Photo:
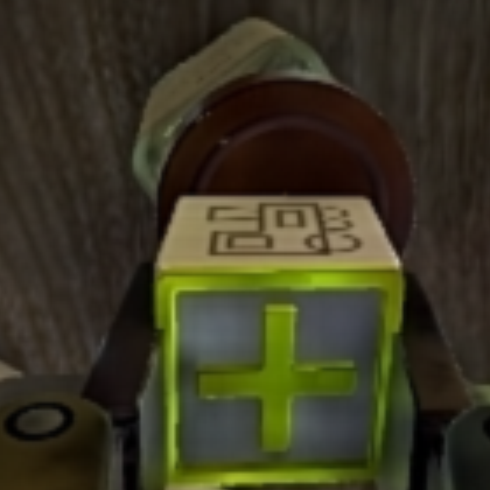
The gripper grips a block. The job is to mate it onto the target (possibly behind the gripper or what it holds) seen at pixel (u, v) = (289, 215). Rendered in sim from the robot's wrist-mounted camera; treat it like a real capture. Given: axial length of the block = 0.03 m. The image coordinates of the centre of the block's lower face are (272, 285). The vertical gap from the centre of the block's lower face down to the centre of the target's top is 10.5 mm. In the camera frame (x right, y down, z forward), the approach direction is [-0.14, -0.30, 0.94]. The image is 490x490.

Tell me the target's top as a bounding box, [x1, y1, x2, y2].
[156, 79, 417, 336]
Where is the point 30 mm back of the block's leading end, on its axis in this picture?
(276, 384)
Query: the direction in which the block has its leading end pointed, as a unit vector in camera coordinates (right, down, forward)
[-0.04, -0.31, 0.95]
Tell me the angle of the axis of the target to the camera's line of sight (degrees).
19°
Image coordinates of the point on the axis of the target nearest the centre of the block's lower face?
(298, 235)
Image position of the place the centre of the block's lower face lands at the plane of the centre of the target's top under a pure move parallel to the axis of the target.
(265, 261)
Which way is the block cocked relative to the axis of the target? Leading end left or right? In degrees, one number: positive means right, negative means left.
5
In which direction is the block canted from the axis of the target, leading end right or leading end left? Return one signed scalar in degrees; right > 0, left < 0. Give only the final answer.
5
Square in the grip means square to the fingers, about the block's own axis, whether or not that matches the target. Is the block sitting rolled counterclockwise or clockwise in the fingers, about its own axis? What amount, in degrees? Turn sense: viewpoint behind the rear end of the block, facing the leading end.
counterclockwise, 2°
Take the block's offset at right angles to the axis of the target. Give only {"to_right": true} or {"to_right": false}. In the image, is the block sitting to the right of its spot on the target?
{"to_right": false}
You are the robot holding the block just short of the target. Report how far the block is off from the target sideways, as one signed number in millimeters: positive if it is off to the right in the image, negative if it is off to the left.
-6 mm
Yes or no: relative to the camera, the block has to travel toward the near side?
Yes
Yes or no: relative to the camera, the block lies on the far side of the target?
Yes
